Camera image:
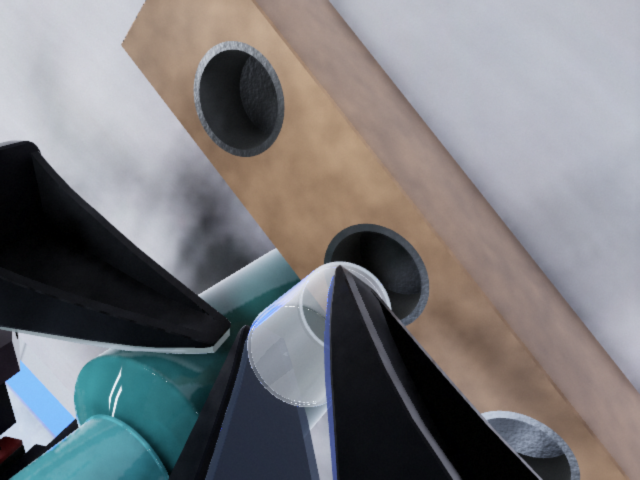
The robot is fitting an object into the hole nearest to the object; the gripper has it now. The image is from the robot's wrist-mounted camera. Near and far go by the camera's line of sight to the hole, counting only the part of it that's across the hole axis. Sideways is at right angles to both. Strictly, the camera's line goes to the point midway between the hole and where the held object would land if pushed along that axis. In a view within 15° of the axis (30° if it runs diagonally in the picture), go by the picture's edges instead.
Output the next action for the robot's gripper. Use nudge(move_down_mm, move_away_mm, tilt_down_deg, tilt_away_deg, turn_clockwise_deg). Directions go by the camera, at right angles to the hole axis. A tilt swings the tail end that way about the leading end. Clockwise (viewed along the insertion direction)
nudge(-0.3, -5.1, 0, 12, 0)
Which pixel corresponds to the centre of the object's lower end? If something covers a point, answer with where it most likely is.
(344, 308)
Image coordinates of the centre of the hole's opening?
(373, 278)
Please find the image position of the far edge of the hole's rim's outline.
(345, 304)
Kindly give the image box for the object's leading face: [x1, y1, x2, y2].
[299, 261, 391, 353]
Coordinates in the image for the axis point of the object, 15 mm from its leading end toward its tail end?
(317, 334)
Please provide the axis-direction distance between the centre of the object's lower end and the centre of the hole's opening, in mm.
8.3
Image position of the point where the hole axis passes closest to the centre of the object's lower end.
(357, 294)
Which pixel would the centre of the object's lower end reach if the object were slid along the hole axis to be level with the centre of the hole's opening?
(361, 292)
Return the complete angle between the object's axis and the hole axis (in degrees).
12
